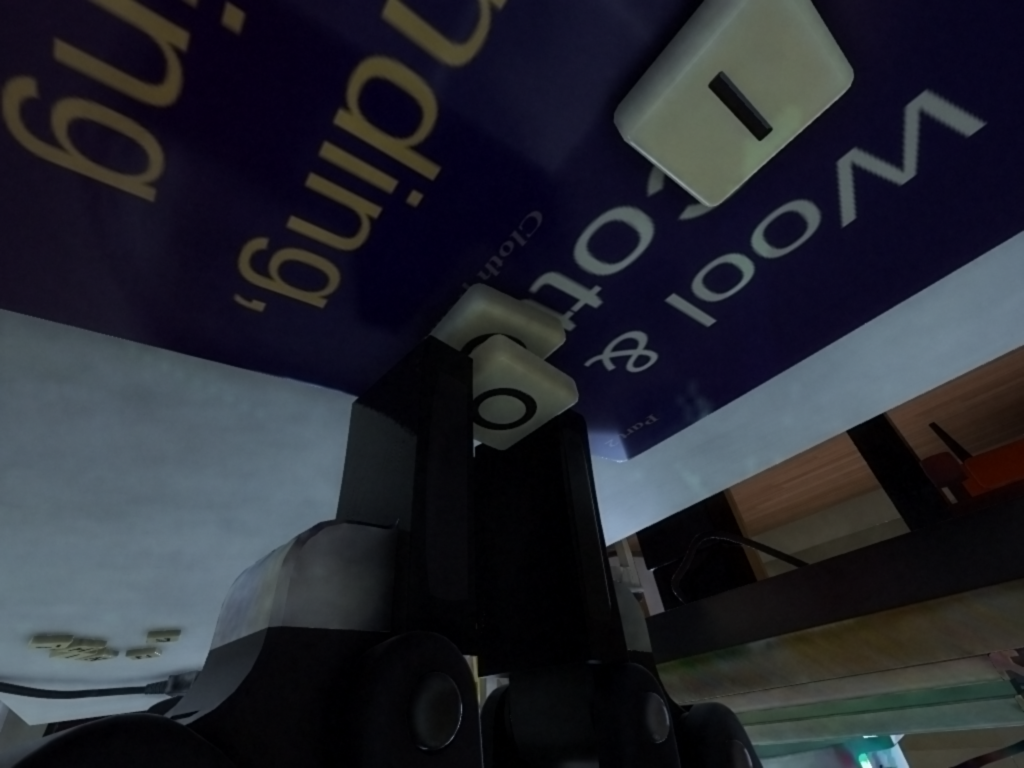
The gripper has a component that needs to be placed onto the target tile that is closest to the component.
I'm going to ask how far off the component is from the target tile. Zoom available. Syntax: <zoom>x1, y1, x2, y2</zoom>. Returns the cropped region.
<zoom>380, 250, 620, 490</zoom>
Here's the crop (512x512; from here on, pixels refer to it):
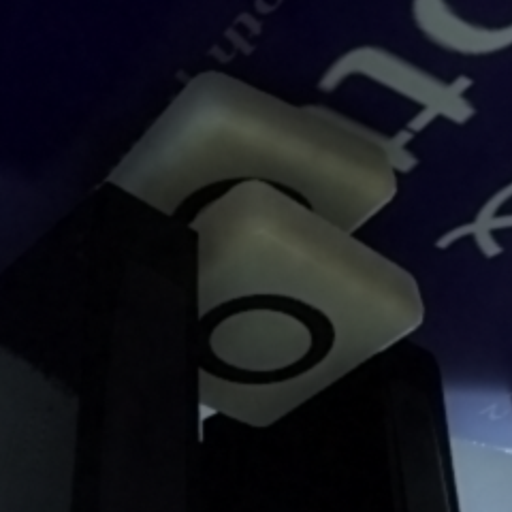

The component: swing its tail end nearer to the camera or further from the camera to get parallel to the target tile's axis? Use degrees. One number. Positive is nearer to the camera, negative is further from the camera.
-6

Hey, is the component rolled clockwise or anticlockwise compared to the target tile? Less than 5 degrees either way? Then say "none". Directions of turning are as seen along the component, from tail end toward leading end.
Clockwise

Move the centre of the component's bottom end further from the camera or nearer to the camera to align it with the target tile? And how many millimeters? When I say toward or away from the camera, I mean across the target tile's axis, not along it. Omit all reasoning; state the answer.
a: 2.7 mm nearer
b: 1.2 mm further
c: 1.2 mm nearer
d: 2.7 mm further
a

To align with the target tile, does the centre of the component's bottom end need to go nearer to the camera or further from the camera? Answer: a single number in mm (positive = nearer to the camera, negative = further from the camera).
+2.7

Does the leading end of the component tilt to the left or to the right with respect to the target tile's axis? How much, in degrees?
Right, 1 degree
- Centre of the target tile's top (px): [240, 225]
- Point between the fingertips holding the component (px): [204, 343]
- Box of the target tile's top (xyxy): [71, 104, 409, 316]
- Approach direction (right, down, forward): [-0.16, -0.81, 0.56]
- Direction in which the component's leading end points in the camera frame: [-0.13, -0.75, 0.64]
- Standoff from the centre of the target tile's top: 5.2 mm
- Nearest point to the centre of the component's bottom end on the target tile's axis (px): [249, 278]
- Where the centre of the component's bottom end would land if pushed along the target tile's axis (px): [245, 245]
